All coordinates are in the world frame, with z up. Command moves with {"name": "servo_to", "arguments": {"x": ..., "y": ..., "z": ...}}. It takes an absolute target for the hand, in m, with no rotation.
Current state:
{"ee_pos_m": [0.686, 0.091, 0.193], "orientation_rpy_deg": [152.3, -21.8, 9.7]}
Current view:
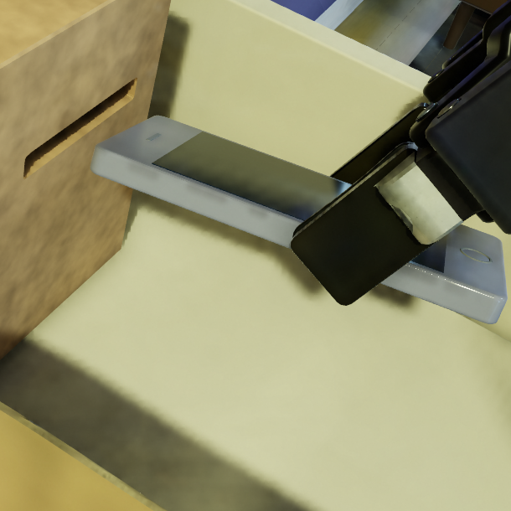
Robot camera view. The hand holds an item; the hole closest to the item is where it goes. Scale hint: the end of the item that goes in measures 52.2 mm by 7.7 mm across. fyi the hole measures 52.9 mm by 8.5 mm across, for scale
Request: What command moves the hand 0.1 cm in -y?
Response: {"name": "servo_to", "arguments": {"x": 0.686, "y": 0.090, "z": 0.193}}
